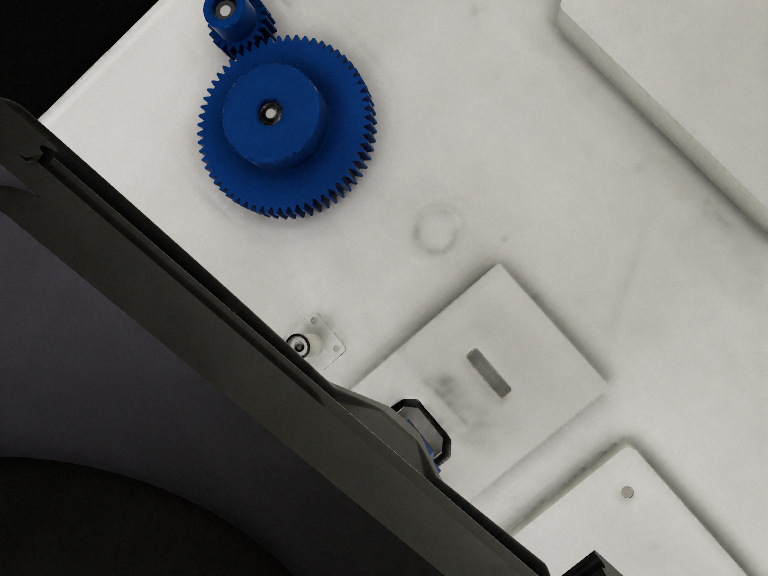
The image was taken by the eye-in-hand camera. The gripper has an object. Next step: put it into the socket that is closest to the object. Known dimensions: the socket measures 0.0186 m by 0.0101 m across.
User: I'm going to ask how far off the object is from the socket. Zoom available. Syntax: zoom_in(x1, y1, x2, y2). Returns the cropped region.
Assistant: zoom_in(350, 360, 480, 490)
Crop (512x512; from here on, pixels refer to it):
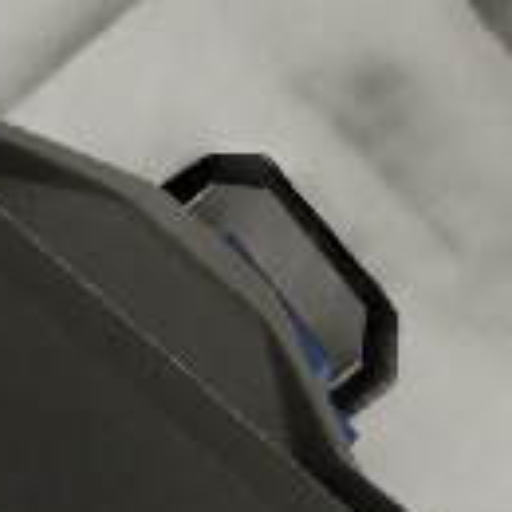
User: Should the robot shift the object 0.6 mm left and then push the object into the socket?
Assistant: No. Swing the object's rear end 5.0° right and 3.6° toward the top of the picture, pivoting on its leading end. Then make that move, and guide it straight in.
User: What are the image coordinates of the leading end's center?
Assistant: x=234, y=331
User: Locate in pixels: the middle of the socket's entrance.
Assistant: x=269, y=287
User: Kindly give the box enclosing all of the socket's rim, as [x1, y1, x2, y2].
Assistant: [149, 185, 365, 409]
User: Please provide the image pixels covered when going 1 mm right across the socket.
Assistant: 12.4
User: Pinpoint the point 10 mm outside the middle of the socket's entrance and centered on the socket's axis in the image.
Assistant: x=250, y=306
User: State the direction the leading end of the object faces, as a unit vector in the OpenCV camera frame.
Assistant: [0.29, 0.02, 0.96]
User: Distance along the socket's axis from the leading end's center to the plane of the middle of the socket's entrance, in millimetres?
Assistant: Hard to tell from nearly end-on: roughly 10 to 31 mm. A look from the side would help.
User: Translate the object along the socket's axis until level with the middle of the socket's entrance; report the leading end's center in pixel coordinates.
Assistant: x=276, y=289
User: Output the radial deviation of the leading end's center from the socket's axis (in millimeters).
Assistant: 0.6 mm
